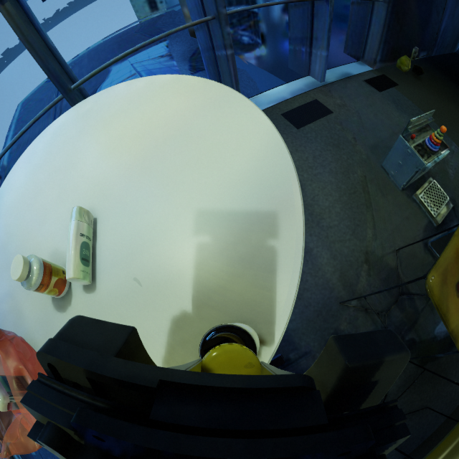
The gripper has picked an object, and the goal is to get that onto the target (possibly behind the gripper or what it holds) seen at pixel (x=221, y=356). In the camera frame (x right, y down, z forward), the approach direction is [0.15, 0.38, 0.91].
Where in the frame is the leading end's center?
[230, 370]
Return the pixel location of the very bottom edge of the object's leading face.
[230, 396]
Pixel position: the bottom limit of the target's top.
[221, 376]
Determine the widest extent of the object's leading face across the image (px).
58
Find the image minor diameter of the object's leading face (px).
53
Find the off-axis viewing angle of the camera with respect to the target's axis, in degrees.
13.6
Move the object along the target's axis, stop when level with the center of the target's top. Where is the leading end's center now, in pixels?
[233, 367]
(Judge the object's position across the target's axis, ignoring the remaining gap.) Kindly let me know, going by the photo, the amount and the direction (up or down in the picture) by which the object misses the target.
Down, 8.4 mm
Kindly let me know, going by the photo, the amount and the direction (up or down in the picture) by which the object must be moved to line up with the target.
Up, 8.4 mm
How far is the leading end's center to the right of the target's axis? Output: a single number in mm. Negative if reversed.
8.2
